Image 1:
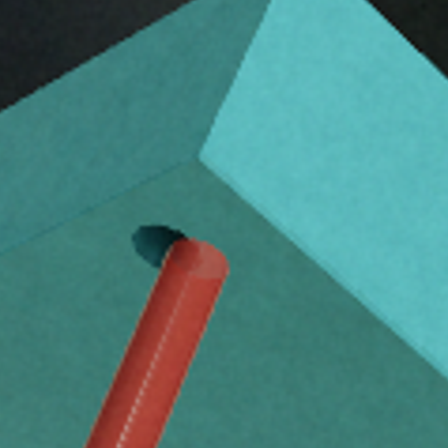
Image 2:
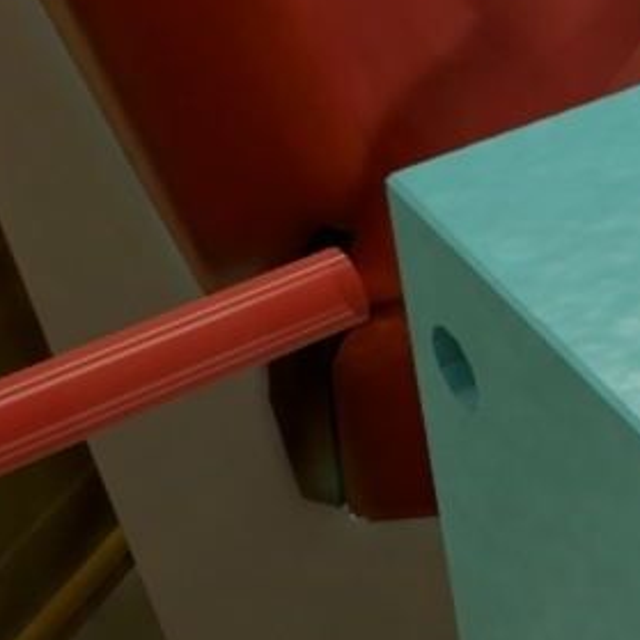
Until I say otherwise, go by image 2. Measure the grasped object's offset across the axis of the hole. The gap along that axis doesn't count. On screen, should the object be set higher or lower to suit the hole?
lower
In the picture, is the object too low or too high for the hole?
It's too high in the picture.
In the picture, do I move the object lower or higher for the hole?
Move it lower in the picture.
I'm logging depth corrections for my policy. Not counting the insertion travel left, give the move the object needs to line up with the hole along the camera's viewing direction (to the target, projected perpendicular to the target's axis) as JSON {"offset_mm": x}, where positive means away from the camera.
{"offset_mm": 5}
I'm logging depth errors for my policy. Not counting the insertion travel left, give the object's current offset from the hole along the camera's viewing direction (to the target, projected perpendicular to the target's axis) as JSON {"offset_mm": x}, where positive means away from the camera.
{"offset_mm": -5}
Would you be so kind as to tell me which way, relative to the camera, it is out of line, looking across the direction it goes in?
Toward the camera
